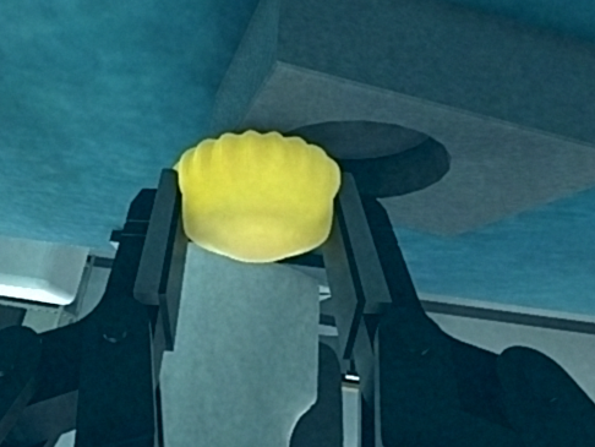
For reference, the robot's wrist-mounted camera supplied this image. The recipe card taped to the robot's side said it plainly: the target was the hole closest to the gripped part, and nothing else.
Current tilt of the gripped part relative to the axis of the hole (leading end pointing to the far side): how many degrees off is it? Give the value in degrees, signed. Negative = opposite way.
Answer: 5
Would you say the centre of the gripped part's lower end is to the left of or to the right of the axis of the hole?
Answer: Left
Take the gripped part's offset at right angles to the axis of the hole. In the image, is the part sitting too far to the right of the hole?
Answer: No
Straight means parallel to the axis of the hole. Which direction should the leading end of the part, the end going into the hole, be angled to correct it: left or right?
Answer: right
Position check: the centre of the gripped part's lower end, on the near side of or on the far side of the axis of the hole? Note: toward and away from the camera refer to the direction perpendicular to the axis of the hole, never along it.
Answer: Far side
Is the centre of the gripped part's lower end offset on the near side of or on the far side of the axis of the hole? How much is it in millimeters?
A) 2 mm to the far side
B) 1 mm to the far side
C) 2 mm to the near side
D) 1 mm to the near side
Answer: A
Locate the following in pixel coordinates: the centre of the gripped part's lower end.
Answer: (255, 171)
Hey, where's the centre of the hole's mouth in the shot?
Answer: (351, 166)
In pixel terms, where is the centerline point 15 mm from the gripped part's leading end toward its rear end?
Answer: (255, 223)
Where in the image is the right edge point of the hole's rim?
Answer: (448, 171)
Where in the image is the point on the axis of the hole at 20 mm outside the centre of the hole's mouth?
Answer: (355, 241)
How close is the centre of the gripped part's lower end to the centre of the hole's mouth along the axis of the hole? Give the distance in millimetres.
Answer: 3 mm
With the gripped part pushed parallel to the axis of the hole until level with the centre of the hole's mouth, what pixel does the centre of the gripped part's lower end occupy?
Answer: (255, 162)
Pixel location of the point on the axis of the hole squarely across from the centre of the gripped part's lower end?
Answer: (351, 175)
